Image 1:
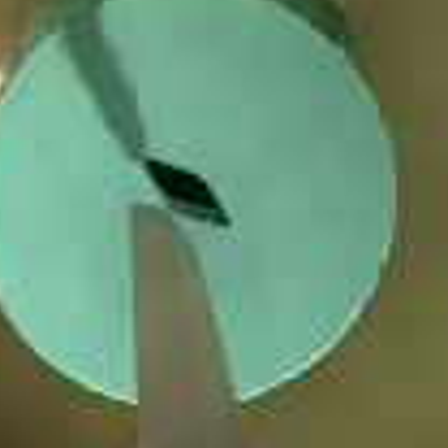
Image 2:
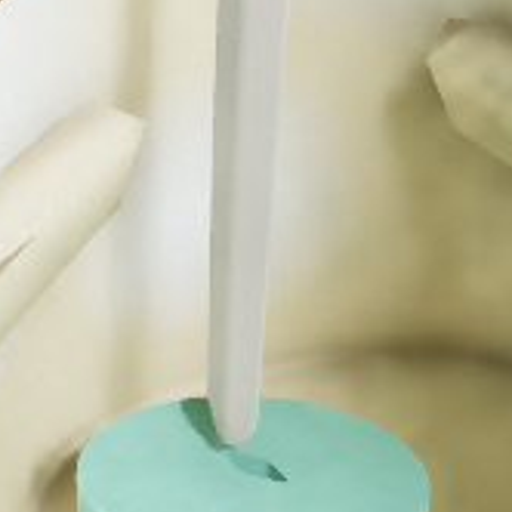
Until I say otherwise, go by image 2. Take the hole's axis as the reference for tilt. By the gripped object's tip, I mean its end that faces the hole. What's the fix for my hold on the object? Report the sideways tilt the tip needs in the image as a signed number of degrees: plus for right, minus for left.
-2°
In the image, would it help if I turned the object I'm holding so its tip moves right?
No
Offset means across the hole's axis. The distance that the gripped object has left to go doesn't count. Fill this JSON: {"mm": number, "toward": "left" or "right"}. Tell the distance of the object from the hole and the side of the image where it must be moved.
{"mm": 3, "toward": "right"}
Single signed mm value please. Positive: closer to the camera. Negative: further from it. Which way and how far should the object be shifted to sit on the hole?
-2
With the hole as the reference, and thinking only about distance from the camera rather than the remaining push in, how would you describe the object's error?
Closer to the camera than the target
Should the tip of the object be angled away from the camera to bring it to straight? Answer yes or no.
no
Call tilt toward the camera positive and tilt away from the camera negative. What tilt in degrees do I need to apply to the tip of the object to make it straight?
+8°
